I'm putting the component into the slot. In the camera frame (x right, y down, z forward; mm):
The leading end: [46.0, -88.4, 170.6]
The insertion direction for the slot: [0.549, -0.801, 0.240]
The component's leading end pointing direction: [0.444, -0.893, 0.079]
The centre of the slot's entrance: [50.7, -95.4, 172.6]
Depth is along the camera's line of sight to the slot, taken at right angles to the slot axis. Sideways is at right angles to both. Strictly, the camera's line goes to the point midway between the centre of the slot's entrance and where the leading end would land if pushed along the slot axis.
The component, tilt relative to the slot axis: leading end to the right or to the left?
Left

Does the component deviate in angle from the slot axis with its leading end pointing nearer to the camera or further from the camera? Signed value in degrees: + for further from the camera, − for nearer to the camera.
-9

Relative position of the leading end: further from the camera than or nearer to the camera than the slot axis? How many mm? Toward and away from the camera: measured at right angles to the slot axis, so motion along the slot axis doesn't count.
0.0 mm
